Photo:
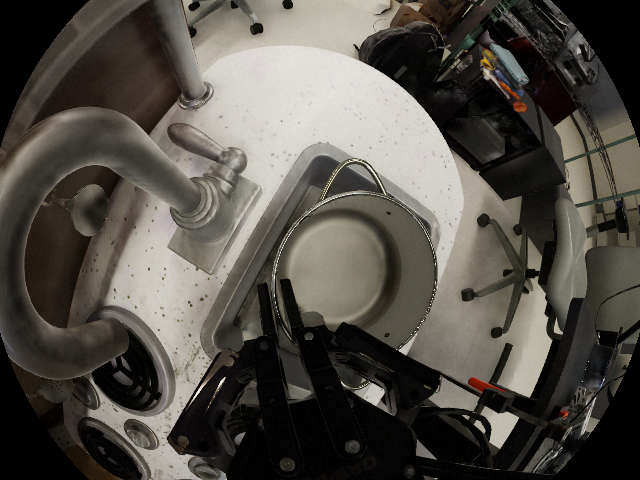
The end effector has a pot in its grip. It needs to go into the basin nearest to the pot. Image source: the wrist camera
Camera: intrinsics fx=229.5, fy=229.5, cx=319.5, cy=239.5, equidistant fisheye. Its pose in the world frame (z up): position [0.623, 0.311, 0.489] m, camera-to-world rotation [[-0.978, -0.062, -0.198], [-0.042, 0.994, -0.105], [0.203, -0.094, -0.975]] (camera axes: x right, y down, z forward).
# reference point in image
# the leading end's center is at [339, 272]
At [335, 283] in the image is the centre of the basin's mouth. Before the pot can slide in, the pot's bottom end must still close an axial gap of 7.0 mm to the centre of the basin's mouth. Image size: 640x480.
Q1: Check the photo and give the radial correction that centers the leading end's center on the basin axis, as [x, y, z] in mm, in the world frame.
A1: [1.2, 11.5, 0.0]
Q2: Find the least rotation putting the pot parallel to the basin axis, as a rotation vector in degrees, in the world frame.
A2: [6, 2, 0]
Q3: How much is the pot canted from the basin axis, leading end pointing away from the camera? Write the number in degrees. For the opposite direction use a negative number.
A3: -3
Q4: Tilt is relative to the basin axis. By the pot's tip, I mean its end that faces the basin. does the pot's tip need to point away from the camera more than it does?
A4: yes
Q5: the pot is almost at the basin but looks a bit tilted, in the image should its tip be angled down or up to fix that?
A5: its tip should be angled down.
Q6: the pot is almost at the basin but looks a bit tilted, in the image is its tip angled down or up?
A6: its tip is angled up.
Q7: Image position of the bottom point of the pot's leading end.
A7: [324, 324]
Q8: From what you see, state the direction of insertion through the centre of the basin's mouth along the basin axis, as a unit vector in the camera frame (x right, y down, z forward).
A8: [-0.20, 0.09, 0.97]
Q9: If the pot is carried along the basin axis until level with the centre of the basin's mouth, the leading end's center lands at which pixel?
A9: [337, 272]
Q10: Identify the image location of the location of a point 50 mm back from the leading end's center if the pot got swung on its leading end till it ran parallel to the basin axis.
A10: [358, 275]
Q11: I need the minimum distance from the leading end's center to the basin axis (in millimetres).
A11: 11.5 mm
